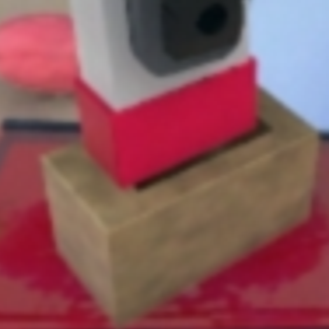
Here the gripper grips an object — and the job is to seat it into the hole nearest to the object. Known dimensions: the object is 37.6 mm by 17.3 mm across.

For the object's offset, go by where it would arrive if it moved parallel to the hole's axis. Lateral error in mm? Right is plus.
-3.6 mm

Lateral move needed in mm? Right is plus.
3.6 mm
